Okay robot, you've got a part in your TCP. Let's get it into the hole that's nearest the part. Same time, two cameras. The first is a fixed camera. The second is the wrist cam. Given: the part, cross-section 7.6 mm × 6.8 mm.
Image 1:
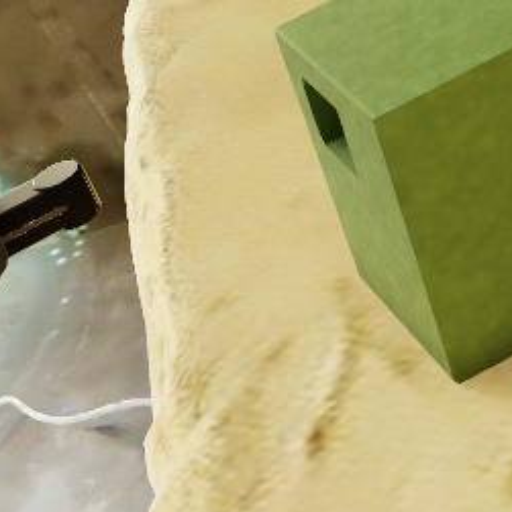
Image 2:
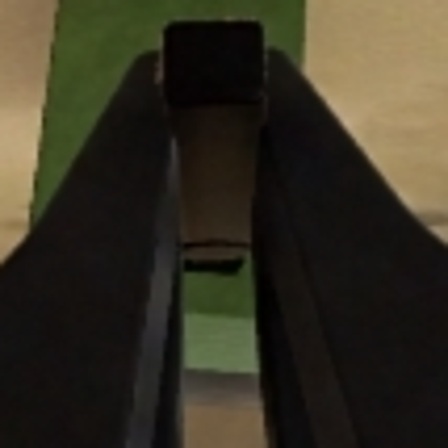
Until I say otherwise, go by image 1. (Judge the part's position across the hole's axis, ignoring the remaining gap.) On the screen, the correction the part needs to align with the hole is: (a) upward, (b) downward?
(b) downward
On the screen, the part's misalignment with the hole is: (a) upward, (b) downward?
(a) upward
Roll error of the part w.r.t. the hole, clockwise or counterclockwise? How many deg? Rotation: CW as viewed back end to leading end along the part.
counterclockwise, 6°
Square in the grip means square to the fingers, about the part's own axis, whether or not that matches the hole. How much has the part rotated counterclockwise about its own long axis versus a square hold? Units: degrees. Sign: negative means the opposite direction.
0
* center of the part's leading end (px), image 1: (90,181)
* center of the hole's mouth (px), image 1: (329,126)
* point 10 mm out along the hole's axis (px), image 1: (263,160)
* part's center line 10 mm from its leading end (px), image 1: (23,217)
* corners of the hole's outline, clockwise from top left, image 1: (299,74), (336,108), (359,179), (322,142)
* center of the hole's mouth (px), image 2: (196,223)
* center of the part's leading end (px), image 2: (218,226)
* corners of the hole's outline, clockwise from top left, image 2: (149,172), (251,179), (245,276), (140,268)
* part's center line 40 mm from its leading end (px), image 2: (214,90)
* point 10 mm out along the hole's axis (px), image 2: (195,203)
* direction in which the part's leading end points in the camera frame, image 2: [0.02, 0.43, 0.90]
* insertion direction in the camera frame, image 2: [0.01, 0.42, 0.91]
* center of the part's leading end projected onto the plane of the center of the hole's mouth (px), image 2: (219,287)
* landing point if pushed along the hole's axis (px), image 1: (304,72)
